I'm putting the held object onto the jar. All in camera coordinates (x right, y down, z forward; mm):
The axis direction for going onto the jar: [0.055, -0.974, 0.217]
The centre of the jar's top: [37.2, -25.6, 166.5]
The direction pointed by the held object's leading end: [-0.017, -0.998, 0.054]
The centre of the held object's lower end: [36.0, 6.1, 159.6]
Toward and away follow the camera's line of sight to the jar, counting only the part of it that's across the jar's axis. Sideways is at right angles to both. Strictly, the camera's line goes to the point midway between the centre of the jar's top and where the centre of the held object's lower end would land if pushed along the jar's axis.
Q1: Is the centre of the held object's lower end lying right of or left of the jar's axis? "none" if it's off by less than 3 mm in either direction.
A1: none

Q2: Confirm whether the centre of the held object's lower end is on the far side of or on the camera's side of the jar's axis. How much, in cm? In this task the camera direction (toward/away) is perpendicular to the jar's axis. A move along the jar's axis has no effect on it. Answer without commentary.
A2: 0.0 cm

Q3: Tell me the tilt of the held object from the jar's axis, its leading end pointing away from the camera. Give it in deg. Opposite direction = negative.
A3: -10

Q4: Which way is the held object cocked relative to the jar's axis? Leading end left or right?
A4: left
